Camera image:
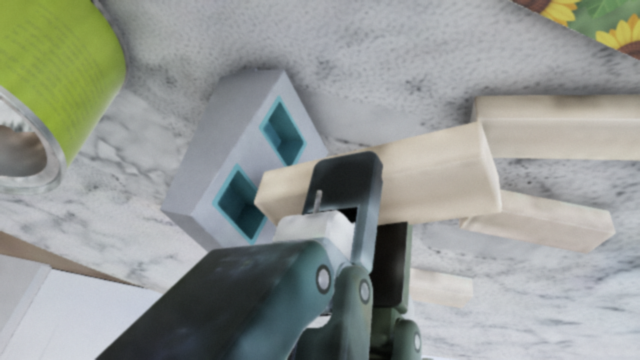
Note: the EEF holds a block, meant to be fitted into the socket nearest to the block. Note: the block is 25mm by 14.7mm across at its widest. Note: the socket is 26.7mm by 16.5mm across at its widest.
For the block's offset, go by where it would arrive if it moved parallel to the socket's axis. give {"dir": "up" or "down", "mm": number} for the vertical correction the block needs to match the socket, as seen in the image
{"dir": "down", "mm": 2}

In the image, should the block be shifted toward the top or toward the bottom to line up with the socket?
Toward the bottom

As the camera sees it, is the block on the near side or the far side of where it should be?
the near side

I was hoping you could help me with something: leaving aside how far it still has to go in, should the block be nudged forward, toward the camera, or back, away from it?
back

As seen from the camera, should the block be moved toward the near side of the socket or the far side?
far

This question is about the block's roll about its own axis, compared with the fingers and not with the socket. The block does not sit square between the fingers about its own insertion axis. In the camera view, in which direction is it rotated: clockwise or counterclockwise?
Clockwise

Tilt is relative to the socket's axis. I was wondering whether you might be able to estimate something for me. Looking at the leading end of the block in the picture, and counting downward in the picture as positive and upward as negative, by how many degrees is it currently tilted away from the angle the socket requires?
+16°

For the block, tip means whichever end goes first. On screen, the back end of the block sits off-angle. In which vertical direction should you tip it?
Down

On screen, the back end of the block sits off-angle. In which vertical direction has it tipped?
Up
